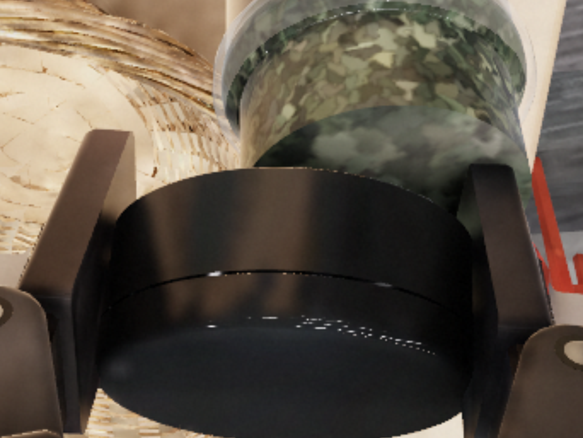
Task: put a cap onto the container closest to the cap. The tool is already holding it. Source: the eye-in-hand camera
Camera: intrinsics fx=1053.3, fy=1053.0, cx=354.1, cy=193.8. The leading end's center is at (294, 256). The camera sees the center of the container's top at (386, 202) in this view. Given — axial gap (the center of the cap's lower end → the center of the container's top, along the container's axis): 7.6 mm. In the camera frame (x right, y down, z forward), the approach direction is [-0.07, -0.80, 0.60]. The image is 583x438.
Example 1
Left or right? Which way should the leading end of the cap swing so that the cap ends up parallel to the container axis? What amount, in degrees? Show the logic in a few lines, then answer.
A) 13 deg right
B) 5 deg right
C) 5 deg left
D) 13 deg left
Leading end at (294, 256)
10 mm back along its center line: (290, 324)
If it were straight, that would be at (297, 319)
The difference has a component of 7.1 px left
At about 7.54 px/mm, that's 7.1 / 7.54 = 0.9 mm
Its tail end leans asin(0.9 / 10) = 5° that way, so its leading end points right
=> C
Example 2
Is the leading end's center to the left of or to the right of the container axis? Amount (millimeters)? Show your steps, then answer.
Leading end at (294, 256), container at (386, 202)
Gap along the axis ≈ 7.6 mm
Pushed straight on, it lands at (292, 212)
Its miss has a component of 94.0 px left
Scale that way ≈ 7.04 px/mm
Offset = 94.0 / 7.04 = 13.4 mm
=> 13.4 mm left
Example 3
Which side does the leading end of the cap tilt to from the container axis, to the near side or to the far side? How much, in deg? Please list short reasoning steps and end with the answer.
If it were straight, the cap would be seen about 56° from end-on
It's seen about 65° from end-on
Its tail end leans 65 - 56 = 9° to the far side, so its leading end points to the near side
=> 9 deg to the near side
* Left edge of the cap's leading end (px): (115, 254)
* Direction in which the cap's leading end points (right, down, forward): [0.02, -0.88, 0.48]
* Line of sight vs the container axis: 54 deg
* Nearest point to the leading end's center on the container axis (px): (391, 246)
